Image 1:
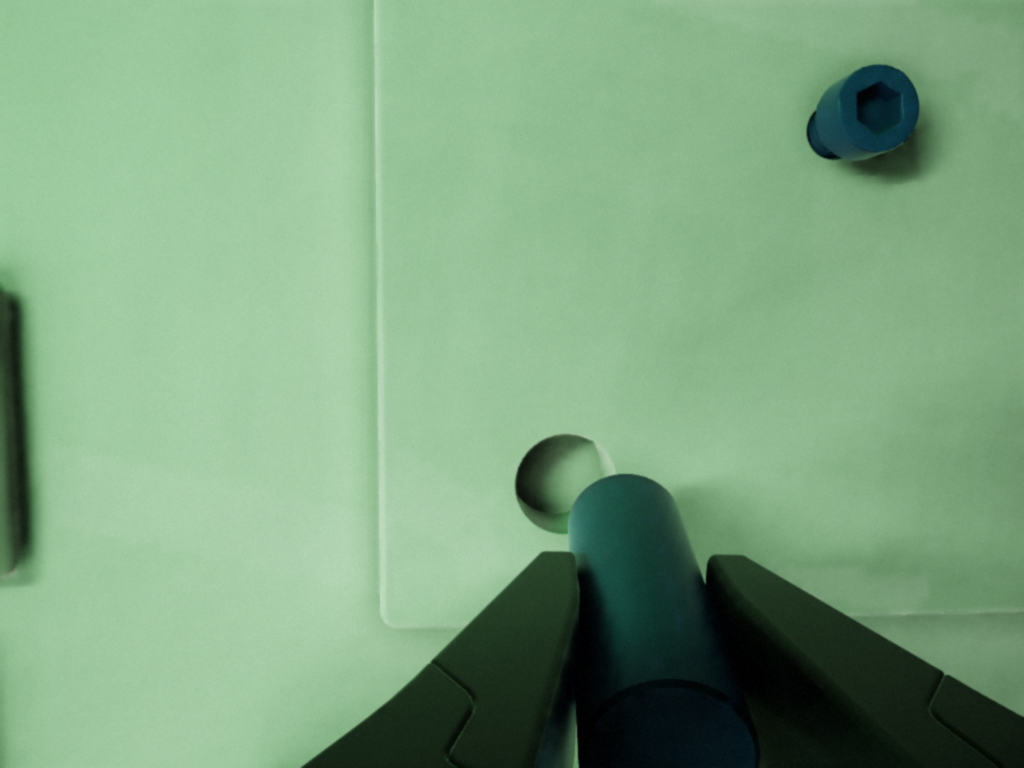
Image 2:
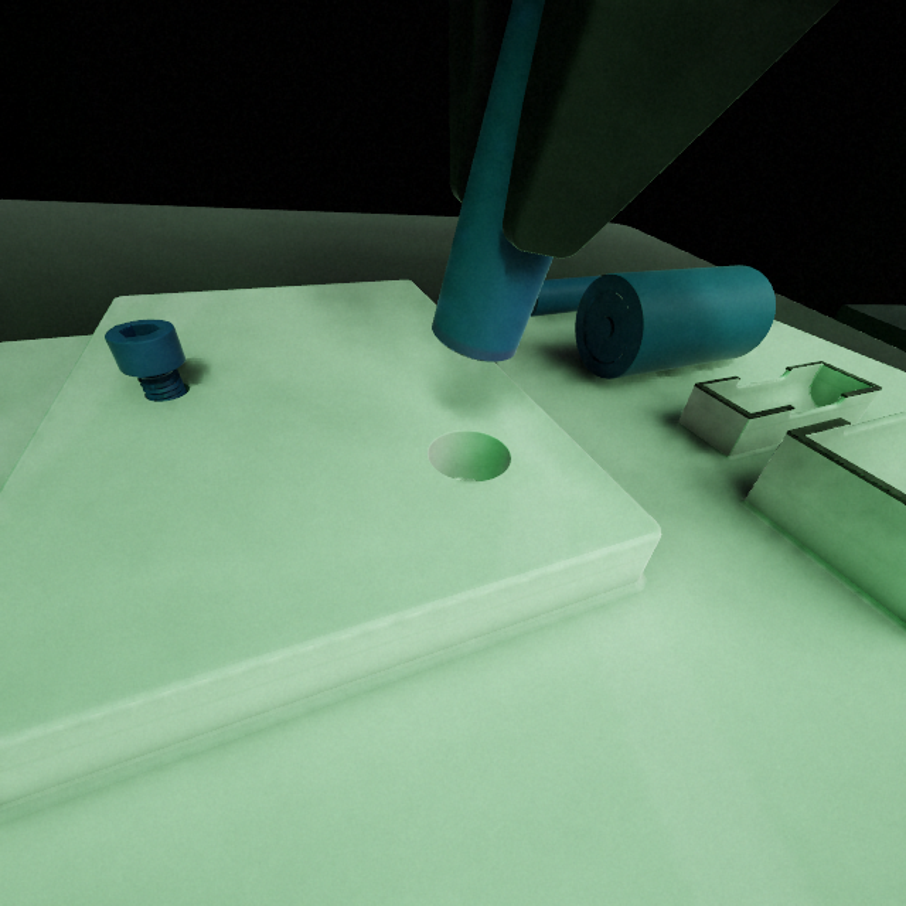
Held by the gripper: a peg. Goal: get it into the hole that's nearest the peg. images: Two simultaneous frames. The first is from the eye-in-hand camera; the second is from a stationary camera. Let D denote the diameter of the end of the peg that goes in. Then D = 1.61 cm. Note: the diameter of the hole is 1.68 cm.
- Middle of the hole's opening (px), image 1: [566, 484]
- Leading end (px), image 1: [624, 525]
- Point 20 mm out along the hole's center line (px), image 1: [586, 513]
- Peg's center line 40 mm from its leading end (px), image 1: [657, 698]
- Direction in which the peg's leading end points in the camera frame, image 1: [0.04, -0.28, 0.96]
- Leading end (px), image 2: [473, 340]
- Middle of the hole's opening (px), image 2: [469, 453]
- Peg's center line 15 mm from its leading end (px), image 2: [500, 256]
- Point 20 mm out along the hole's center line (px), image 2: [478, 364]
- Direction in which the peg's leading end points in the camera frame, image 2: [-0.26, 0.74, 0.62]
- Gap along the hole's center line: 22.4 mm
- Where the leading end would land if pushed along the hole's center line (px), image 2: [464, 439]
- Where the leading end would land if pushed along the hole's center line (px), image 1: [596, 490]
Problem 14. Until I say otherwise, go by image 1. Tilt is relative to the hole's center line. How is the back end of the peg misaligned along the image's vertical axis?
Tilted down
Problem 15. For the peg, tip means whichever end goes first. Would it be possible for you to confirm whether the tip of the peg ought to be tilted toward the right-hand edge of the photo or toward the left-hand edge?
It ought to be tilted toward the left-hand edge.
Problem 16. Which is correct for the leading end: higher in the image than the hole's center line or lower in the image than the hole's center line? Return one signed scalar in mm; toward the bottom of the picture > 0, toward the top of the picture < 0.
1.2
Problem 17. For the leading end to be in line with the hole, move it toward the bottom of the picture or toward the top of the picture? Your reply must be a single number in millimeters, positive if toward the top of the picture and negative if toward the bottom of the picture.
1.2
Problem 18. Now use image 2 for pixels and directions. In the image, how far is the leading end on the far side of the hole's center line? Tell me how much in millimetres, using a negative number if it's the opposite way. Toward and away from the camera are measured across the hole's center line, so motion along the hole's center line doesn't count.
5.0
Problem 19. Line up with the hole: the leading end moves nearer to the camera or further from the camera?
Nearer
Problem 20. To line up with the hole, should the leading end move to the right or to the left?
Right
